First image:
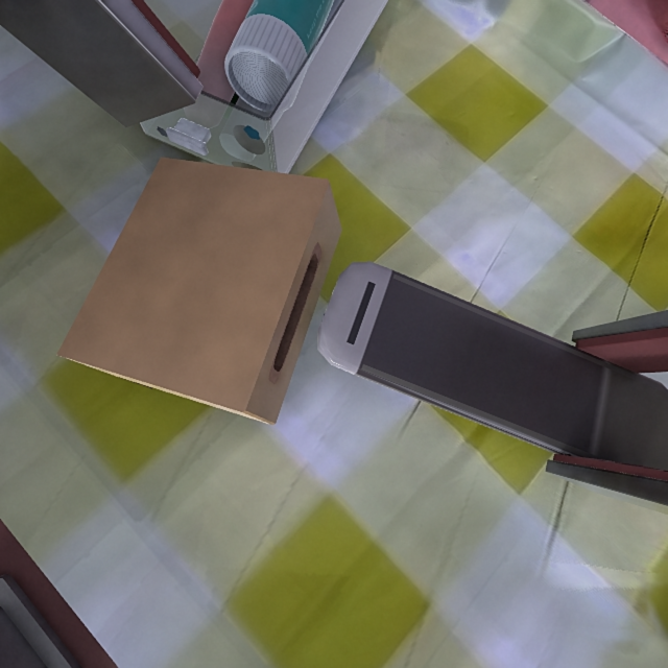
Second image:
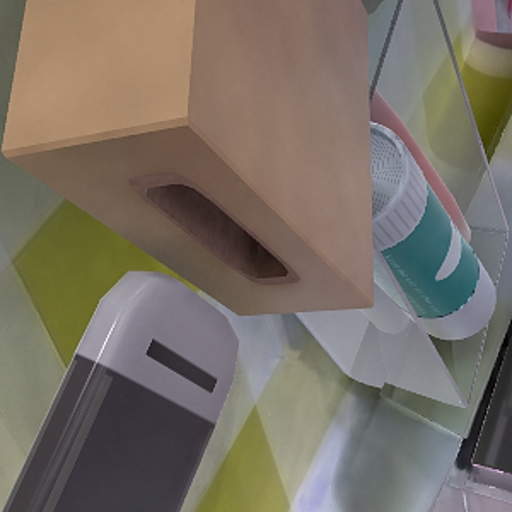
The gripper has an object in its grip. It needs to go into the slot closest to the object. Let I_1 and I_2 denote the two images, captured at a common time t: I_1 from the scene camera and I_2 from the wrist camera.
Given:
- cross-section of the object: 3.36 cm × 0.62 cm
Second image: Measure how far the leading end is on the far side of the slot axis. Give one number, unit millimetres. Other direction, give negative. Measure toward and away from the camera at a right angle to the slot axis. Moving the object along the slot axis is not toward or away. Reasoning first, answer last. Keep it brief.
The second image: leading end at (194, 296), slot at (224, 237)
The first image: leading end at (328, 302), slot at (297, 310)
Let g be the gap along the axis, d the offset away from the second image's camera, and s the offset to the right in the second image
s ≈ -3.6 mm
In the second image it looks 8.5 mm out along the axis: 0.94 g + 0.35 d + 0.01 s = 8.5
In the first image it looks -4.3 mm across the axis (down is positive): -0.7 d - 0.71 s = -4.3
Solving: g = 5.4 mm, d = 9.8 mm
So: +9.8
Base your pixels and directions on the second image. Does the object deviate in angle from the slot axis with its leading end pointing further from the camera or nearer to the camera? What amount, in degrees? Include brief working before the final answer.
If it were straight, the object would be seen about 73° from end-on
It's seen about 81° from end-on
Its rear end leans 81 - 73 = 8° further from the camera, so its leading end points nearer to the camera
So: 8° nearer
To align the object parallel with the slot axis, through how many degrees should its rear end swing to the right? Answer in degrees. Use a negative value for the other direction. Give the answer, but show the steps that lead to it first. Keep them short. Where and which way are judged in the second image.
Leading end at (194, 296)
20 mm back along its center line: (134, 433)
If it were straight, that would be at (184, 445)
The difference has a component of 51.6 px to the left
At about 7.61 px/mm, that's 51.6 / 7.61 = 6.8 mm
Its rear end leans asin(6.8 / 20) = 20° that way, so its leading end points to the right
So: +20
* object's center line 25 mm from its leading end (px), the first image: (407, 334)
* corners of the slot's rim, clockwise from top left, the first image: (313, 249), (319, 262), (280, 373), (271, 366)
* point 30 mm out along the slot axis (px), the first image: (406, 335)
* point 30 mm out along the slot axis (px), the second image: (212, 477)
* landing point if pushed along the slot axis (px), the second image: (196, 259)
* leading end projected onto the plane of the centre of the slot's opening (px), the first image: (311, 298)
